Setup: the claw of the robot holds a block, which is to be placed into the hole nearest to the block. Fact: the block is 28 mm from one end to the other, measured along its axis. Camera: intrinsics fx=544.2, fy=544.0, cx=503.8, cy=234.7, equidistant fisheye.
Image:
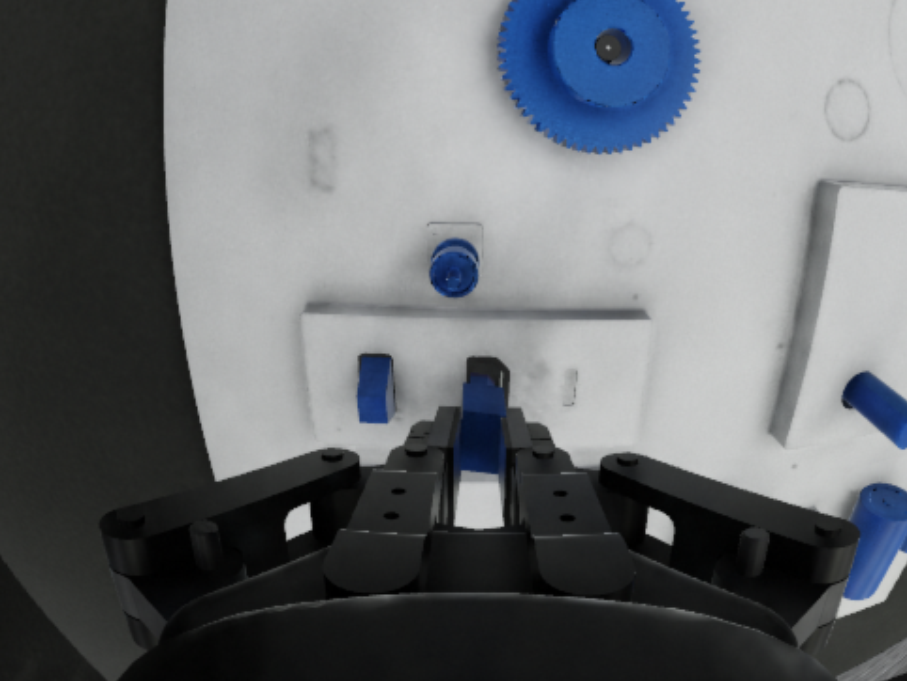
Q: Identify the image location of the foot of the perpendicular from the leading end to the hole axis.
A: (487, 392)

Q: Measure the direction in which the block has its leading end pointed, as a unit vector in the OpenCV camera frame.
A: [-0.04, -0.21, 0.98]

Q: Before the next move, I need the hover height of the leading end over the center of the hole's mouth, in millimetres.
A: 2.6

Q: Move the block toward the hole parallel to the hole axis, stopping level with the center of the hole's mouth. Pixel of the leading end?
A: (479, 393)

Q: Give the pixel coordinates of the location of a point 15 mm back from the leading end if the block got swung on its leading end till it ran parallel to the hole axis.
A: (480, 421)

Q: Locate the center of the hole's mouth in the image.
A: (487, 388)

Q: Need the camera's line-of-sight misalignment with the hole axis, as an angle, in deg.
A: 29
